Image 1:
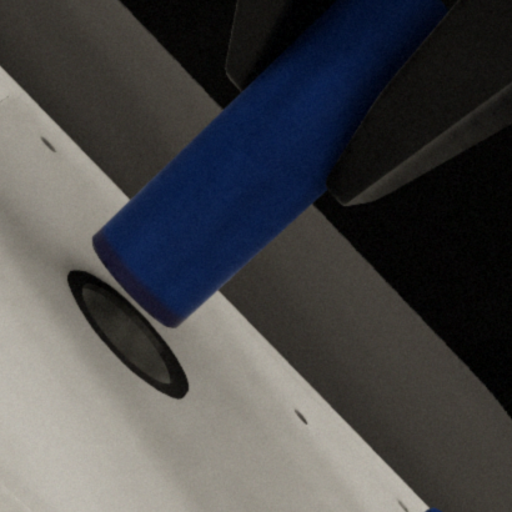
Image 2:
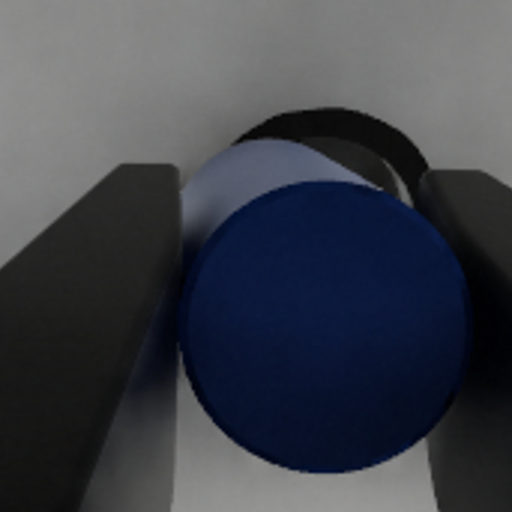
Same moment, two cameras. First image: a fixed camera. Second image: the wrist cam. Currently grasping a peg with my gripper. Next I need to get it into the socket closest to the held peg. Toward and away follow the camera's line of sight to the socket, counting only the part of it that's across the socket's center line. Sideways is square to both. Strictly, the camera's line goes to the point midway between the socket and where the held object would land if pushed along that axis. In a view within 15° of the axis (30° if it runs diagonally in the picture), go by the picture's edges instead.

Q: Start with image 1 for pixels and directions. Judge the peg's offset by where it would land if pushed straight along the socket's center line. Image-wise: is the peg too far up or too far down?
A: Too far up
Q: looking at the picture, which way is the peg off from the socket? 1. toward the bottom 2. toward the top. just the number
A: 2
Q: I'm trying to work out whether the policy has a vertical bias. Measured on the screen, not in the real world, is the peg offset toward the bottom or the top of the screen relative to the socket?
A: Top
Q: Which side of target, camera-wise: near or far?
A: Far.
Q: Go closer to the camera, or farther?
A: Closer.
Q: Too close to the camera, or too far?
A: Too far.
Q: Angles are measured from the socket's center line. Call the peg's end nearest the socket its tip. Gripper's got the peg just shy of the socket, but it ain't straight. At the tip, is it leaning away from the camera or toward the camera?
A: Toward
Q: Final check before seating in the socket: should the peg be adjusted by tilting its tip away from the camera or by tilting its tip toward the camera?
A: It should be adjusted by tilting its tip 5° away from the camera.
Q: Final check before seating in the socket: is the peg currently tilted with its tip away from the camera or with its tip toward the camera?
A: It is tilted with its tip 5° toward the camera.
